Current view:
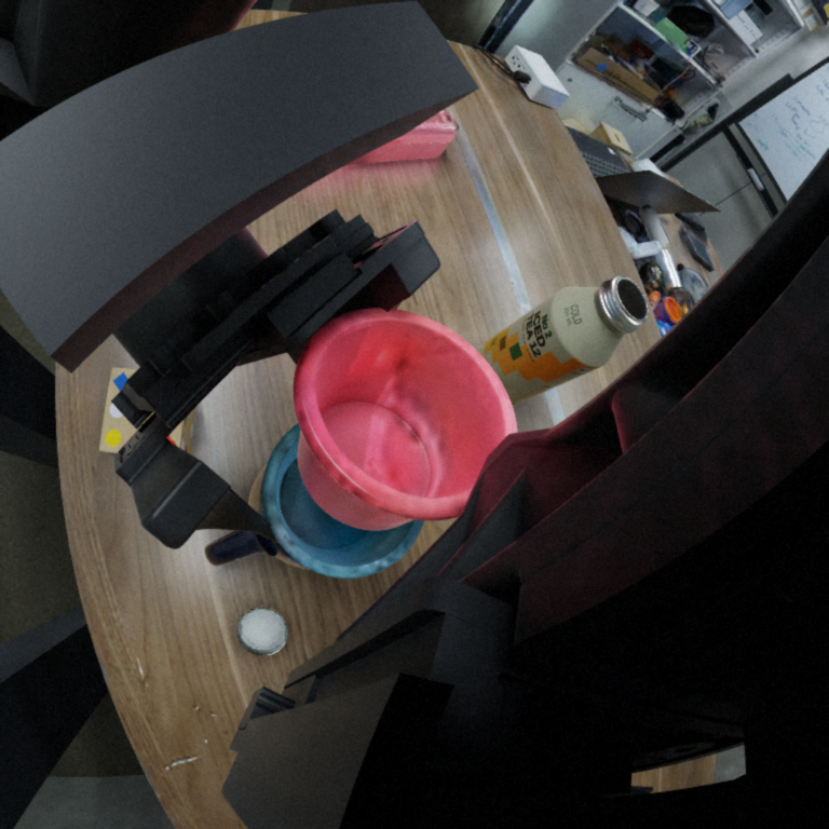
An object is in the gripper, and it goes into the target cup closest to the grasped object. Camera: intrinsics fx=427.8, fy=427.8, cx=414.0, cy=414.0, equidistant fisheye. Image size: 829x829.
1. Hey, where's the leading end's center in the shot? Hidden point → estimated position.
(366, 462)

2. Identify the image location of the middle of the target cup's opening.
(349, 492)

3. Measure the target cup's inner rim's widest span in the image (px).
147 px

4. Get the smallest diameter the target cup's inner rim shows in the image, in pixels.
139 px

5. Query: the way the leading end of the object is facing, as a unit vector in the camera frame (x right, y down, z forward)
[-0.41, 0.49, 0.77]

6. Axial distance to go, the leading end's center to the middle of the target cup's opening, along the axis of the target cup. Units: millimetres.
Unclear from nearly end-on: roughly 18 to 38 mm. A side view would settle it.

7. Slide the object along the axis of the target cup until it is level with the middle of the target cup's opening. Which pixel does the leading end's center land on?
(347, 471)

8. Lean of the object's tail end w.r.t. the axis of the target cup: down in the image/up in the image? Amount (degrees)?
Up, 17°

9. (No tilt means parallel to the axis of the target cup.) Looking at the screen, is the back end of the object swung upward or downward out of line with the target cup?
upward

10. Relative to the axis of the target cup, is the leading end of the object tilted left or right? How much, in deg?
Left, 3°

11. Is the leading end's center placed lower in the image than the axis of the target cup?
No

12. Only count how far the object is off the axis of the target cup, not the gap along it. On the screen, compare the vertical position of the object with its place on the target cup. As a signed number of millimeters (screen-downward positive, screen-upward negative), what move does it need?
+9.4 mm

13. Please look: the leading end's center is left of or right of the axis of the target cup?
Left

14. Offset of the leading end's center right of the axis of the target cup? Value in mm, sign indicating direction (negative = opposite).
-1.1

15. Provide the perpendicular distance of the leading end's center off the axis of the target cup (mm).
9.5 mm
